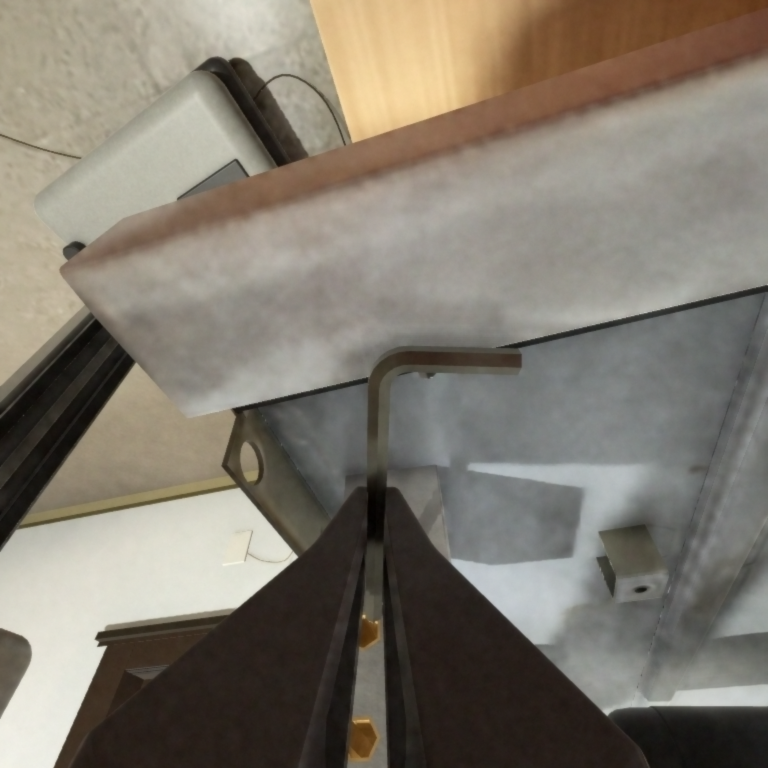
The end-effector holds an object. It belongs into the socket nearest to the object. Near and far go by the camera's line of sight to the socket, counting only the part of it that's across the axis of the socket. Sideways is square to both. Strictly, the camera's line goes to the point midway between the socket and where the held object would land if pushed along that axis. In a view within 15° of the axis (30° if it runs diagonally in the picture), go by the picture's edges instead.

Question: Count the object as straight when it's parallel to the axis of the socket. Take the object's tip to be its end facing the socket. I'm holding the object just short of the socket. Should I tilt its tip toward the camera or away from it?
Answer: Away from the camera.
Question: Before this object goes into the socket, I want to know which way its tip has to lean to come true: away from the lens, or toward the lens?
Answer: Away from the lens
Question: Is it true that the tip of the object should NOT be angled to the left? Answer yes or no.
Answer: yes
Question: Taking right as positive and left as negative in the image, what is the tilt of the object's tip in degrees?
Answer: -16.3°
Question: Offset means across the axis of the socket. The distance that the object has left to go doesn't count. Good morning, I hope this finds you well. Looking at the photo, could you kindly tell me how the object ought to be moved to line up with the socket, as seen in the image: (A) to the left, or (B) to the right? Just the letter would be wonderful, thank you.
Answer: A
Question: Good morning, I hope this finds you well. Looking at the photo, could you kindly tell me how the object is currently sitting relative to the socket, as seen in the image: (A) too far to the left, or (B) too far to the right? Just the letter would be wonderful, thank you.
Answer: B
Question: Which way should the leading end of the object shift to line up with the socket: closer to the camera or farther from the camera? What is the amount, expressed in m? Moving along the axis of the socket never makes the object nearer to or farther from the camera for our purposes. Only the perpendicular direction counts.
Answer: 0.0022 m closer
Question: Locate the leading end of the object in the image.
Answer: x=373, y=614
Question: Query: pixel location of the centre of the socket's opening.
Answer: x=363, y=630
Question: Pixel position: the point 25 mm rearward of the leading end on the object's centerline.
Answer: x=376, y=554
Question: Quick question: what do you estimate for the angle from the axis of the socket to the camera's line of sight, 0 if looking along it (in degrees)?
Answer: 24.1
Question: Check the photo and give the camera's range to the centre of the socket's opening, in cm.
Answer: 14.4 cm
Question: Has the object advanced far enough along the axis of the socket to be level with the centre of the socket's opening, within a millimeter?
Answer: yes
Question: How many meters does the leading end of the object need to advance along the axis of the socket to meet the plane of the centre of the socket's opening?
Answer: 0.0007 m
